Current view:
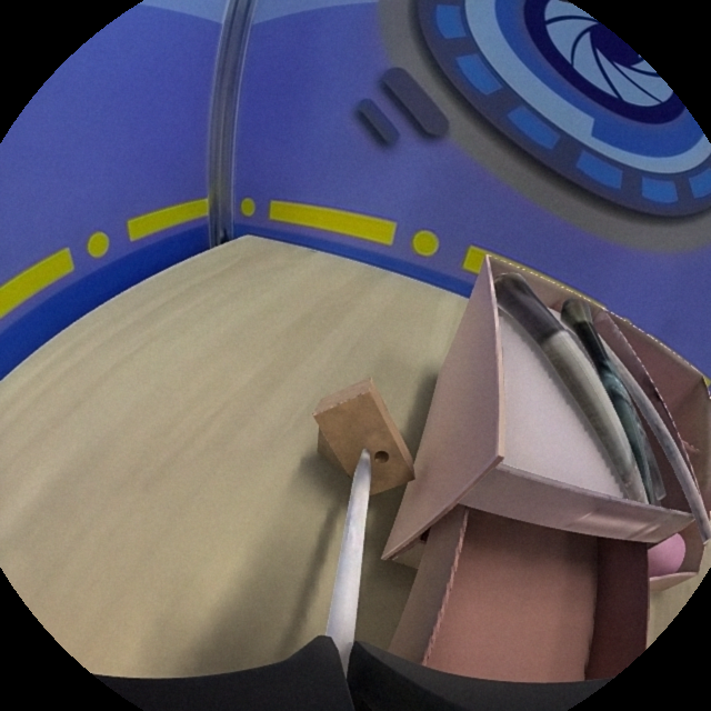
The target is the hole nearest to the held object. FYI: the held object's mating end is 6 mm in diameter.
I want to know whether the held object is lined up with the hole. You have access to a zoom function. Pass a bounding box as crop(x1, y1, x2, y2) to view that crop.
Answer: crop(300, 390, 420, 510)
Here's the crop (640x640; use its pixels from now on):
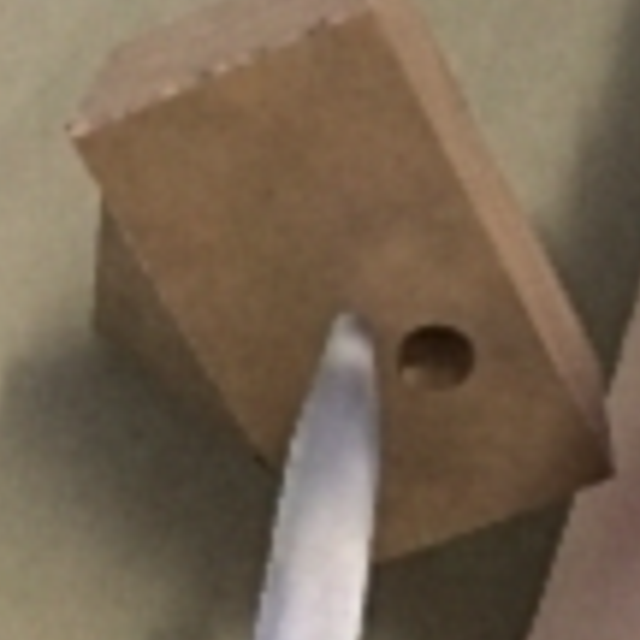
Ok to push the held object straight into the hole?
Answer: No. Tilt the held object's tail end 7° towards the camera, pivoting on its leading end. Move the held object 7.0 mm right and 3.1 mm away from the camera. Then guide it straight in.
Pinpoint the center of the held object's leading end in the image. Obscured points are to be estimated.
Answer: (352,328)
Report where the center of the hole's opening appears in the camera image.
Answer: (435,358)
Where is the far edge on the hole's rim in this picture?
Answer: (432,391)
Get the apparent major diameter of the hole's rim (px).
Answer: 82
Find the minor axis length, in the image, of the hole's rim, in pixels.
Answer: 67
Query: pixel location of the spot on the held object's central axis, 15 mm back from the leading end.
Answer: (336,452)
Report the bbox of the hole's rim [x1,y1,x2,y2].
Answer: [395, 323, 476, 391]
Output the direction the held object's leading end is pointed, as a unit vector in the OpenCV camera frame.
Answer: [0.11, -0.33, 0.94]
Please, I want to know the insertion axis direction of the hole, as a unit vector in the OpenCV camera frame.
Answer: [0.09, -0.21, 0.97]
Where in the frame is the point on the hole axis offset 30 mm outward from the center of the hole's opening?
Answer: (429,594)
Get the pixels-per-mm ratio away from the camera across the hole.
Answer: 10.0
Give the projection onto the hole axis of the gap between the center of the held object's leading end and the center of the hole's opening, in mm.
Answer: 1.1
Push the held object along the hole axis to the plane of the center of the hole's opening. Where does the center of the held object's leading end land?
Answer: (353,321)
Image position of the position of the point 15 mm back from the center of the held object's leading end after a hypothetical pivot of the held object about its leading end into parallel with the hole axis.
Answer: (340,433)
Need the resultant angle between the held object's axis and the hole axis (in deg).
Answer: 7
